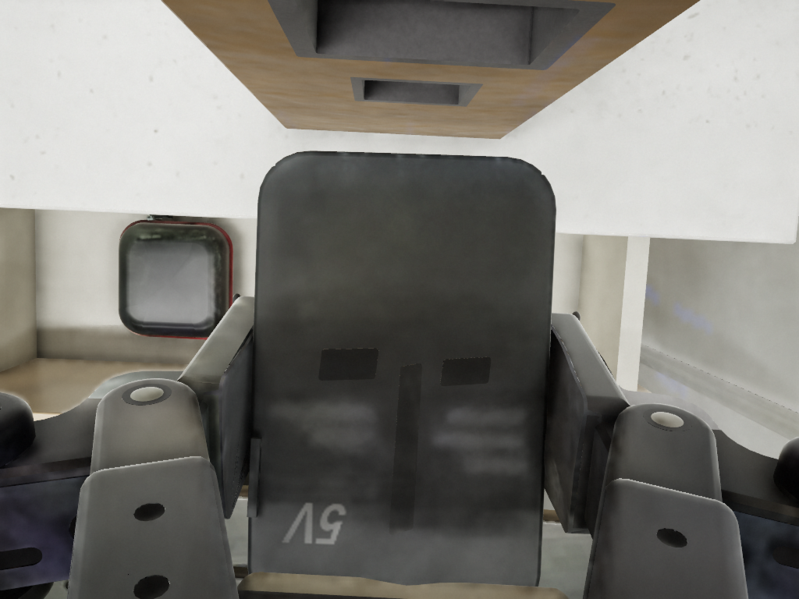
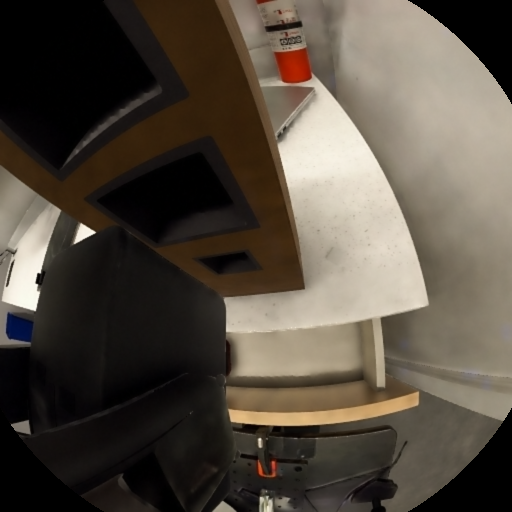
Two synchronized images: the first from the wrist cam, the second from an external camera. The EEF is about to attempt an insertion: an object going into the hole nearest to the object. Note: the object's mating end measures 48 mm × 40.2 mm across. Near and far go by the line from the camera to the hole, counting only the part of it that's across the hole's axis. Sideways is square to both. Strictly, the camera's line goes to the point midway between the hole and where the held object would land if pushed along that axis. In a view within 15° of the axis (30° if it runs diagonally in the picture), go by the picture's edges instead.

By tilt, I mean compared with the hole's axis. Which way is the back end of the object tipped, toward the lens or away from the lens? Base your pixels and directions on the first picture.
Toward the lens

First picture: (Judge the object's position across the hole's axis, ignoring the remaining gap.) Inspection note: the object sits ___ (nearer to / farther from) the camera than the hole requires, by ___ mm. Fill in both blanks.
Nearer to, 10 mm

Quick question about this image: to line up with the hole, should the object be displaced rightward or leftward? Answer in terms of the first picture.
It should be displaced rightward.

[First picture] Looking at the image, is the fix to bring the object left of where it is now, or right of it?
The fix is to bring it right.

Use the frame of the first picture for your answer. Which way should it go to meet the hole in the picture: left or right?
Right
